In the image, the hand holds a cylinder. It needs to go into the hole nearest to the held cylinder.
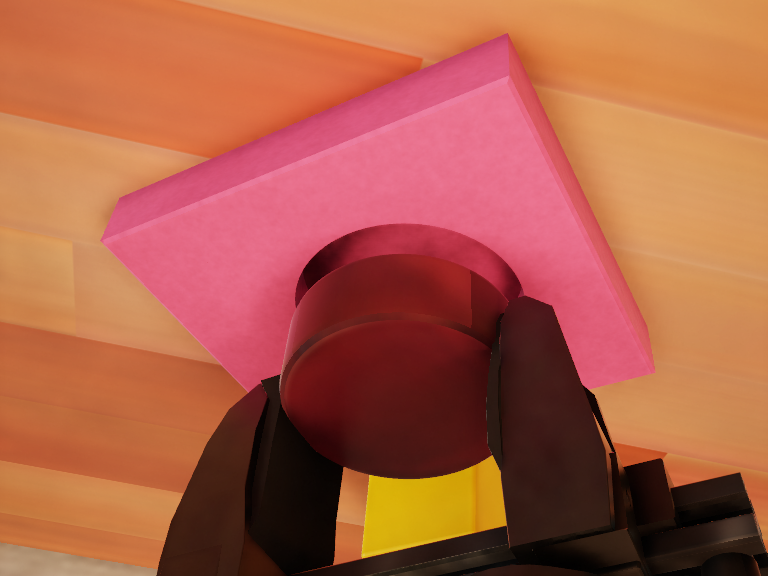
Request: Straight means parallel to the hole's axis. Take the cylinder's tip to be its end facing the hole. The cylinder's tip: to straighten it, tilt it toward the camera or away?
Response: Toward, by 4°.
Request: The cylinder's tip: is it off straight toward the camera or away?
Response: Away, by 4°.
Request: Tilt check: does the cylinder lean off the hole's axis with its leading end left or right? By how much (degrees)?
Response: 1° left
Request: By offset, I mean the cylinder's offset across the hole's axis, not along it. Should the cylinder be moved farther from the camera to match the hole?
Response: Yes
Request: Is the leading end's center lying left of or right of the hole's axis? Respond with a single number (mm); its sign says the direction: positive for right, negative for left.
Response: -0.3
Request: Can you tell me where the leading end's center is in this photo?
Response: (405, 338)
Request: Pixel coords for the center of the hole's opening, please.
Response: (409, 310)
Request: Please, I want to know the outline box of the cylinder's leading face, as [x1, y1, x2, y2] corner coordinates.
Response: [291, 249, 520, 413]
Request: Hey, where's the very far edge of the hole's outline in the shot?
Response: (403, 382)
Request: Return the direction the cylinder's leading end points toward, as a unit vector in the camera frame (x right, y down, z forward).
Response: [0.05, -0.66, 0.75]
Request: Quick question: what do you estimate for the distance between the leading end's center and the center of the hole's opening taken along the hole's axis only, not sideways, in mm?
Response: 8.8
